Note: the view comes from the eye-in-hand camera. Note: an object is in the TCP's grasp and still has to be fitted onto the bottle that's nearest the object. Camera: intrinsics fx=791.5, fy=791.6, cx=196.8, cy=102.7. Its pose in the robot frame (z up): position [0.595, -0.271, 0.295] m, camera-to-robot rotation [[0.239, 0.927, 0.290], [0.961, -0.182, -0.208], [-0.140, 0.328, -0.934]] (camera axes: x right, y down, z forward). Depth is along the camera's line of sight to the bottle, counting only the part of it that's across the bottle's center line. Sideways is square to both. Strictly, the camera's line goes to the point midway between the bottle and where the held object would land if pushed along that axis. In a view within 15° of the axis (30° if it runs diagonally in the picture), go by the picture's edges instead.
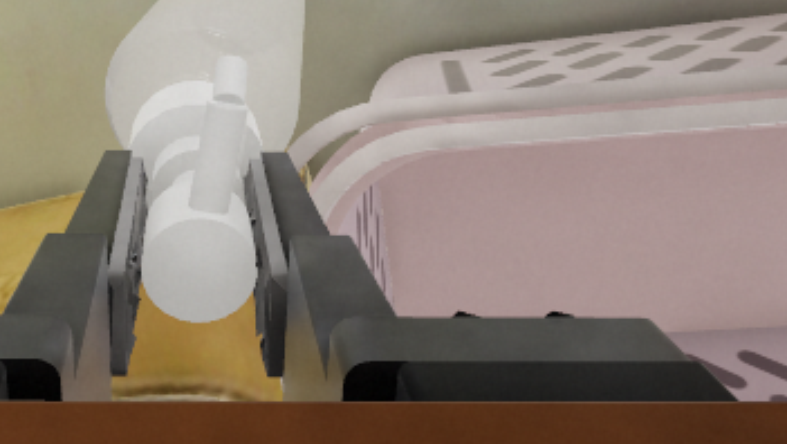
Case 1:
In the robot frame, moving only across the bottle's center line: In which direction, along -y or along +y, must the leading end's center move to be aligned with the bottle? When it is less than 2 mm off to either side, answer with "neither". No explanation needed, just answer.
-y
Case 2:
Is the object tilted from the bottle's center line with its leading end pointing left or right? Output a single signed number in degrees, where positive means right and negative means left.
-7.4
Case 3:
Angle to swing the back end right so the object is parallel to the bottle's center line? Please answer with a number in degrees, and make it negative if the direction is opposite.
-7.4
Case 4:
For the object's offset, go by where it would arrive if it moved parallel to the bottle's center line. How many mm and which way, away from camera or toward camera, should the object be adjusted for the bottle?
3.5 mm away from the camera.
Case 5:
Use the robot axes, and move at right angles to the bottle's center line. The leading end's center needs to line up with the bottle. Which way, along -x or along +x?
+x
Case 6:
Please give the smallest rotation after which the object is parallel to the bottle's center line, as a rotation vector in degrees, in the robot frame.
[10, 2, 0]
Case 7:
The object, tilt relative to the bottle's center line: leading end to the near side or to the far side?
Far side
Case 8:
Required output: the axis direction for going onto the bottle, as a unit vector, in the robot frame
[0.00, 0.00, -1.00]
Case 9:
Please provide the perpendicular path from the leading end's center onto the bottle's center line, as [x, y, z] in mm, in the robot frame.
[1.6, -3.7, 0.0]
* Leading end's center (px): x=194, y=142
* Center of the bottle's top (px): x=192, y=120
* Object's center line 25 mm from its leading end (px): x=198, y=189
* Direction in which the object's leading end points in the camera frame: [-0.02, -0.26, 0.96]
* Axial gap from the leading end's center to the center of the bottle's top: 18.2 mm
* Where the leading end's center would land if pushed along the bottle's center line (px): x=207, y=110
